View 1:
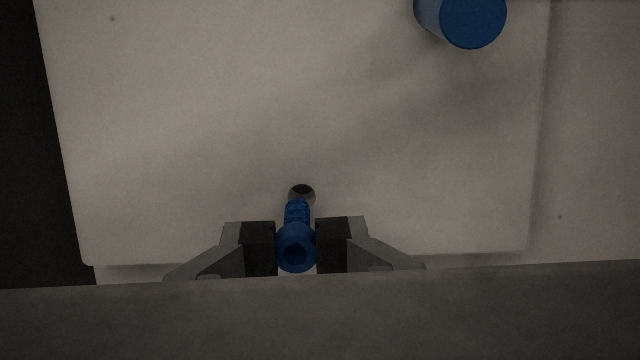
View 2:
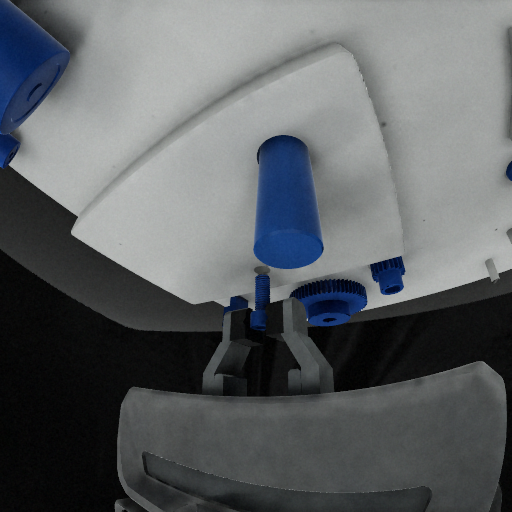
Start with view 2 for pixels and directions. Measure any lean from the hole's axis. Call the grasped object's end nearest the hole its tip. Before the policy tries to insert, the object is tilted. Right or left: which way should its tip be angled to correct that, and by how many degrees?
Right, 2 degrees
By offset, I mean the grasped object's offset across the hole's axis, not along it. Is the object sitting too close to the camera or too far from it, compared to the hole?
Too far
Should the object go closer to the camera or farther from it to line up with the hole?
Closer
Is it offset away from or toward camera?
Away
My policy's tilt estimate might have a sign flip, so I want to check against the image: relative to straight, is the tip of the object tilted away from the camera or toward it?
The tip is tilted toward the camera.
